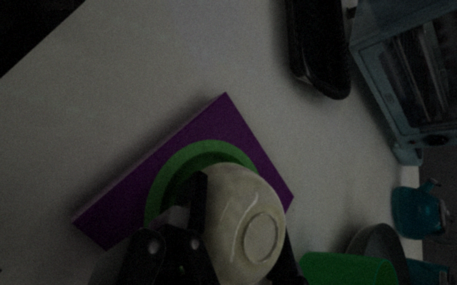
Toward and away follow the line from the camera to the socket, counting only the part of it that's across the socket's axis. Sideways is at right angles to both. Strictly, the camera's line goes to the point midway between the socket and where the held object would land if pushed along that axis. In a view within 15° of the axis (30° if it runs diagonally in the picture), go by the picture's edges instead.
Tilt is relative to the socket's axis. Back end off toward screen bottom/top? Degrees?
Toward screen bottom, 6°
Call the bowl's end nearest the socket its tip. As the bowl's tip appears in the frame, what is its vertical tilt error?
Tip tilted up
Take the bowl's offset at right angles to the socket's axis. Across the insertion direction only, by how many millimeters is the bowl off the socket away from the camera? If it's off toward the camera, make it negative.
+4.0 mm
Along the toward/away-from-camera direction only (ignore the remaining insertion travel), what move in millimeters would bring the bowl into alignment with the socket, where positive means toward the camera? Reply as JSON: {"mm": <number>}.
{"mm": 4.0}
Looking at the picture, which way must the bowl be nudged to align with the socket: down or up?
Up
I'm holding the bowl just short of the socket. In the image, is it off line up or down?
down
